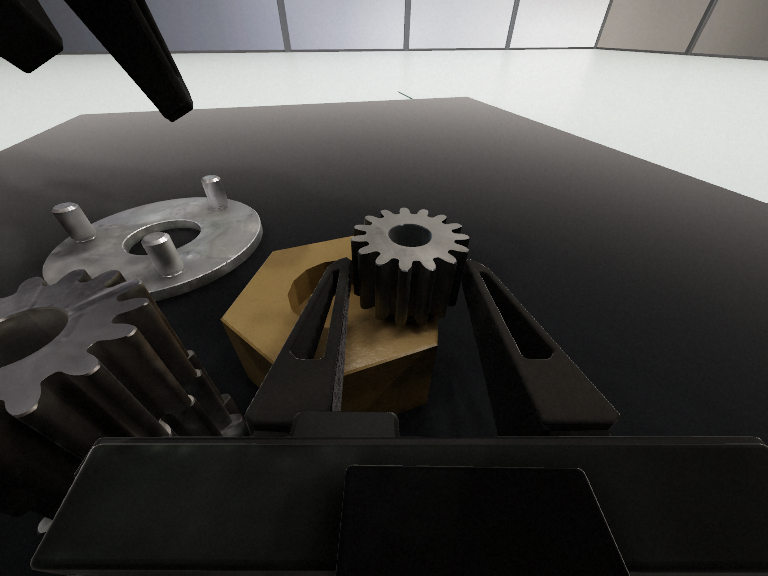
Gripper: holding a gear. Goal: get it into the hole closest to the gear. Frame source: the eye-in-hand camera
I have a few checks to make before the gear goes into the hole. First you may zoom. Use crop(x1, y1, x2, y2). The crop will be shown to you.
crop(200, 100, 640, 540)
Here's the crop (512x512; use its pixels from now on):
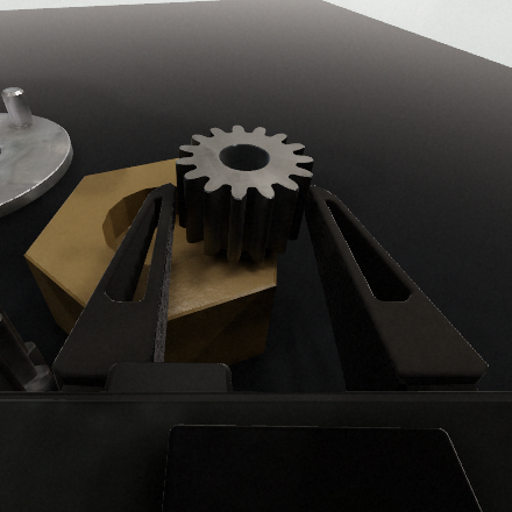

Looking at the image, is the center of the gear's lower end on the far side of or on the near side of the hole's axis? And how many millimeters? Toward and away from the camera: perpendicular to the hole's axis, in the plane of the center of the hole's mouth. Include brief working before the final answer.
Lower end at (239, 219), hole at (163, 220)
Gap along the axis ≈ 4.7 mm
Pushed straight in, it lands at (238, 229)
Its miss has a component of 11.1 px to the near side
Scale that way ≈ 1.81 px/mm
Offset = 11.1 / 1.81 = 6.1 mm
=> Near side, 6.1 mm

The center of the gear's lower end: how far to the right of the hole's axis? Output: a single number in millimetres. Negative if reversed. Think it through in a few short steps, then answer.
Lower end at (239, 219), hole at (163, 220)
Gap along the axis ≈ 4.7 mm
Pushed straight in, it lands at (238, 229)
Its miss has a component of 74.4 px right
Scale that way ≈ 2.74 px/mm
Offset = 74.4 / 2.74 = 27.2 mm
=> 27.2

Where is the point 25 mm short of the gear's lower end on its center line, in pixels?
(244, 157)

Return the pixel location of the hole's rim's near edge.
(159, 265)

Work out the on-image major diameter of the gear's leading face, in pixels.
119 px

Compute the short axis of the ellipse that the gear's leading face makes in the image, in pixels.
79 px

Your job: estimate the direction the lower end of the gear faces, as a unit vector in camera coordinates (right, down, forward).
[-0.02, 0.75, 0.66]

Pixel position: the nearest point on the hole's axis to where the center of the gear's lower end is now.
(162, 210)
